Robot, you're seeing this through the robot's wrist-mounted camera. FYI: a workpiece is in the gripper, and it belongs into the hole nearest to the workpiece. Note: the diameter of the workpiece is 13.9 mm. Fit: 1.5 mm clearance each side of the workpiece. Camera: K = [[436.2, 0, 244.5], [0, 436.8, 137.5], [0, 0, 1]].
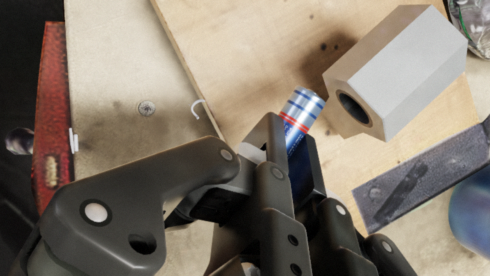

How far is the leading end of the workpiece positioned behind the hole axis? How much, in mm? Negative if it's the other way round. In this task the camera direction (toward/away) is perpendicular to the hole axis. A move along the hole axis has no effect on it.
-4.7

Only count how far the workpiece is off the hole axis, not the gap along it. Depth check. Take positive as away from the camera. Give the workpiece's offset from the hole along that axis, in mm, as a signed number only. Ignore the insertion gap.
-4.7

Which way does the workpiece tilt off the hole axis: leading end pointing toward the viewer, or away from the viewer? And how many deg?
8 degrees toward

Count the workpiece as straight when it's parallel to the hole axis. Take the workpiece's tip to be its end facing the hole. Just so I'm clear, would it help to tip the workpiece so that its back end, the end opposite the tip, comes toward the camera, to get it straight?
Yes

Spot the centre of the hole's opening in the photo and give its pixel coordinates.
(353, 108)

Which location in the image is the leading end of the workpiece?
(313, 91)

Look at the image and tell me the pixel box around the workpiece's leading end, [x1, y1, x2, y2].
[298, 82, 327, 100]

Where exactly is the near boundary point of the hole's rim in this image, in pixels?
(359, 105)

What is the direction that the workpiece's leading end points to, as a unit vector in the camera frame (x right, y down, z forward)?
[0.53, -0.84, -0.05]

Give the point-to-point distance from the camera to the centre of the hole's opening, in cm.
18.4 cm

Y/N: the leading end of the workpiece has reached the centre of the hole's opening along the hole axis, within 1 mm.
no

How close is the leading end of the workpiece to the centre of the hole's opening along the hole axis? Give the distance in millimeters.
8.8 mm

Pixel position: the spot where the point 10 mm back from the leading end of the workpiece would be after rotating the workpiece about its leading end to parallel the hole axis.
(294, 108)

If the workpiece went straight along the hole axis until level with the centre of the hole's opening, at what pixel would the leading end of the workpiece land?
(329, 77)

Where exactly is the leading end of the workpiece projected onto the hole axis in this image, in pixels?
(338, 122)
